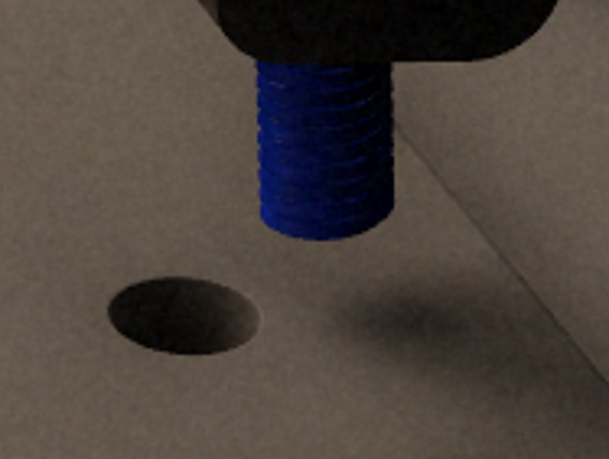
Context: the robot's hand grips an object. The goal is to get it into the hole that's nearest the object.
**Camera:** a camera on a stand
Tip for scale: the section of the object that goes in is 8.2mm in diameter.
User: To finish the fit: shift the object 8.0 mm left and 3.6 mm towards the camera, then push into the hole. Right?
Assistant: No. Tilt the object's tail end 5 degrees right, pivoting on its leading end. Then make that move, and push it straight in.
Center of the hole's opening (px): (185,314)
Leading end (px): (326,208)
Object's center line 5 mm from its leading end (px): (325,135)
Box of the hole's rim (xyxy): [112, 277, 258, 352]
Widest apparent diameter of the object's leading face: 135 px
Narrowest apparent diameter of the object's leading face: 67 px
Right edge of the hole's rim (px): (260,320)
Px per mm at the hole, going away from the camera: 8.4
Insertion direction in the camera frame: [-0.08, 0.88, 0.48]
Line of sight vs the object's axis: 60 degrees
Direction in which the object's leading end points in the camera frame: [0.01, 0.87, 0.48]
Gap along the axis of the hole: 6.1 mm
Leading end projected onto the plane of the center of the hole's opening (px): (319,295)
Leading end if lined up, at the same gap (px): (192,226)
